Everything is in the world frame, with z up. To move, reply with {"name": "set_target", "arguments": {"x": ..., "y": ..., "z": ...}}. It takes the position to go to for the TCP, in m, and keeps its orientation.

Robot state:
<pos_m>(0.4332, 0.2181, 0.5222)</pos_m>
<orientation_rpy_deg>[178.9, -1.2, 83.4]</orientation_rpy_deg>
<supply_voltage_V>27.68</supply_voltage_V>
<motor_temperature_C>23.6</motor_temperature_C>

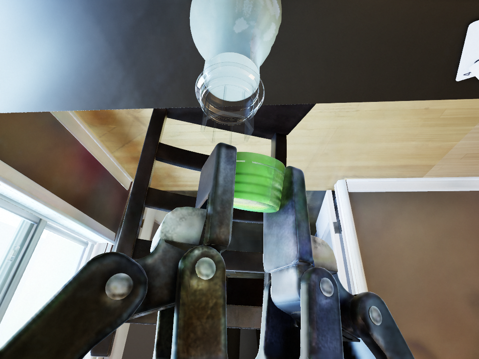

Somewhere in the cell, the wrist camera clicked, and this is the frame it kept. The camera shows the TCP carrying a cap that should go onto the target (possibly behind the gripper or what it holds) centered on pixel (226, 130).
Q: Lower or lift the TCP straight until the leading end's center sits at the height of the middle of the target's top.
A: {"name": "set_target", "arguments": {"x": 0.4332, "y": 0.2181, "z": 0.5144}}
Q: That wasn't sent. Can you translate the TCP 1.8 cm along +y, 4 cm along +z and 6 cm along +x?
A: {"name": "set_target", "arguments": {"x": 0.4932, "y": 0.2361, "z": 0.5622}}
